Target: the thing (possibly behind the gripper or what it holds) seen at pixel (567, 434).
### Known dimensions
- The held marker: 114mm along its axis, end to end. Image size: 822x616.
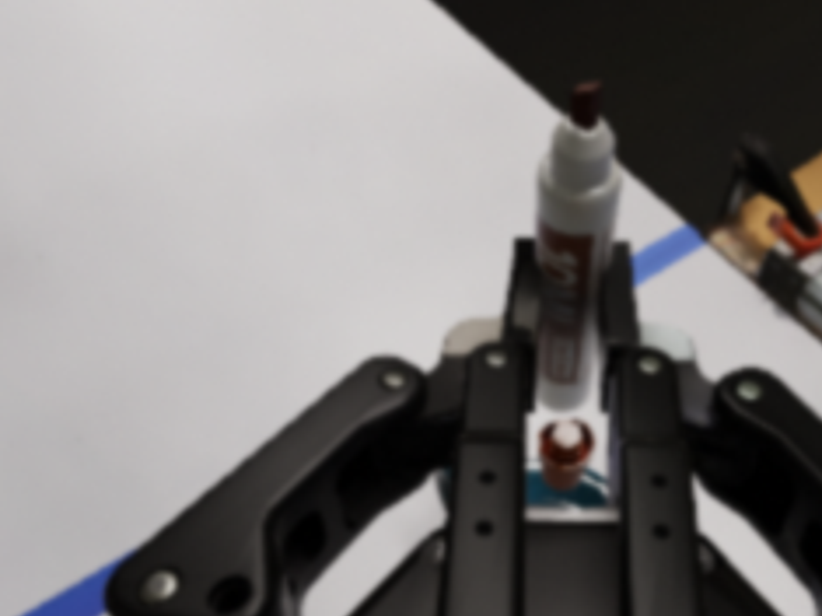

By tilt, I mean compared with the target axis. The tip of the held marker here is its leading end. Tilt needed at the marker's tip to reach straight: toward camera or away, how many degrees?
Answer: Toward, 3°
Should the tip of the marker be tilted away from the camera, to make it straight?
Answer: No
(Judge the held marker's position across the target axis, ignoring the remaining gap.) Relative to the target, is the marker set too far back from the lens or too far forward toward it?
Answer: Too far back from the lens, 2 mm.
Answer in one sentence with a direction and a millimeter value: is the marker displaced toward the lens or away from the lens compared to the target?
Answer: It is displaced 2 mm away from the lens.
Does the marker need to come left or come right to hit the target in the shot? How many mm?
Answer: Right, 4 mm
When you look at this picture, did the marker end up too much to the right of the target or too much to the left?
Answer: left
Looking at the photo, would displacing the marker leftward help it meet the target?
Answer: No
